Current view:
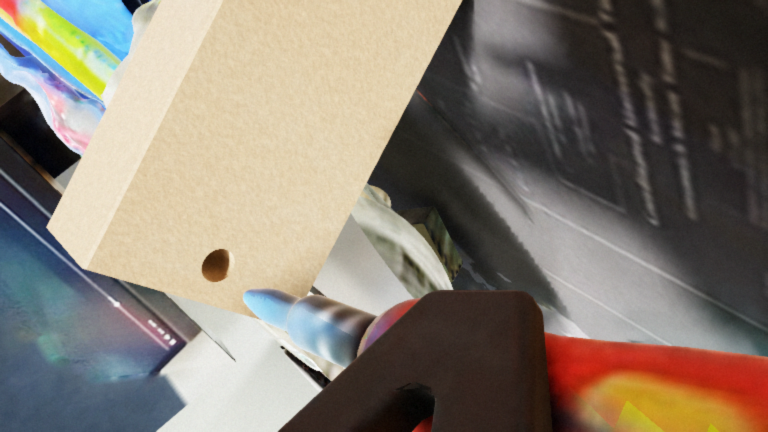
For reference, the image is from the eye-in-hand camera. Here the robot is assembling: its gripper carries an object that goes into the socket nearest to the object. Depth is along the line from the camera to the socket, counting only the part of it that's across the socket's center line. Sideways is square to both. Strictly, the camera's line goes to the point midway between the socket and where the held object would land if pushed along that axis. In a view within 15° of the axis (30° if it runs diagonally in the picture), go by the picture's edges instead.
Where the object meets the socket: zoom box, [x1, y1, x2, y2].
[150, 162, 420, 432]
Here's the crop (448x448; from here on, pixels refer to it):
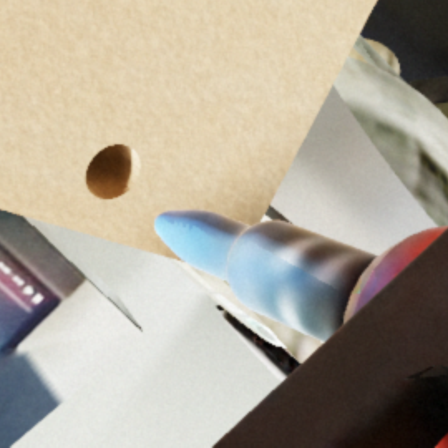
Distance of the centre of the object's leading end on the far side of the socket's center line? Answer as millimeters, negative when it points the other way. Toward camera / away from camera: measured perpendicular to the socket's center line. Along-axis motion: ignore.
-3.5
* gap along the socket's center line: 15.4 mm
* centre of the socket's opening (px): (113, 172)
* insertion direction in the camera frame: [-0.60, -0.36, 0.71]
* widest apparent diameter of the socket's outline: 61 px
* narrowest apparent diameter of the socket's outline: 48 px
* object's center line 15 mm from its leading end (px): (258, 261)
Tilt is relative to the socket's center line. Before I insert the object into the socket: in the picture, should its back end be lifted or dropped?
Dropped
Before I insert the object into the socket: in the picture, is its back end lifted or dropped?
Lifted
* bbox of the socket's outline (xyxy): [85, 144, 140, 199]
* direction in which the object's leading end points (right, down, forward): [-0.70, -0.17, 0.70]
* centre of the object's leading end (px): (160, 221)
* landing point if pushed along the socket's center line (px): (88, 159)
